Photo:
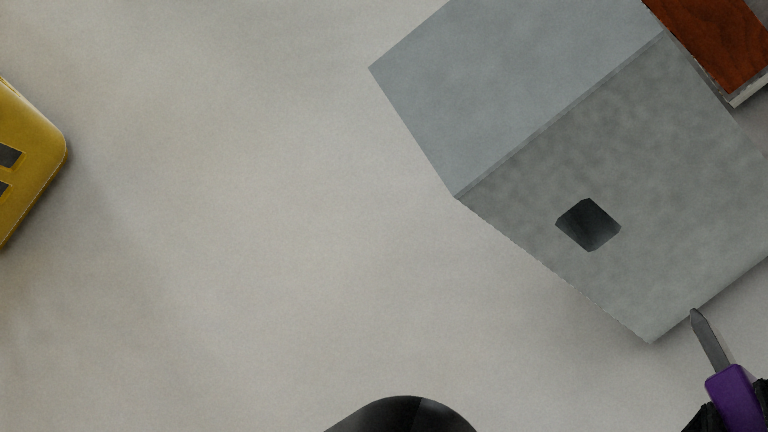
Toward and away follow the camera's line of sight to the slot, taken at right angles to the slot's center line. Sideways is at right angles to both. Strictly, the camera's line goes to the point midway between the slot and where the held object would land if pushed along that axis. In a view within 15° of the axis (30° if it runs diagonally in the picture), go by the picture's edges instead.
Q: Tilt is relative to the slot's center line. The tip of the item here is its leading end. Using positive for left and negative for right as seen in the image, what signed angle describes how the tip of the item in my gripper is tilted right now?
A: -7°
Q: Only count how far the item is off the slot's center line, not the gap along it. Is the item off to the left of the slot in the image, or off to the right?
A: It's off to the right.
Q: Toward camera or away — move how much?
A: 1.5 mm away from the camera.
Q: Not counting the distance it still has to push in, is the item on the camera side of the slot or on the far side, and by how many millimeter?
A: On the camera side, 1.5 mm.
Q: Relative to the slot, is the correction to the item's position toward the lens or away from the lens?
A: Away from the lens
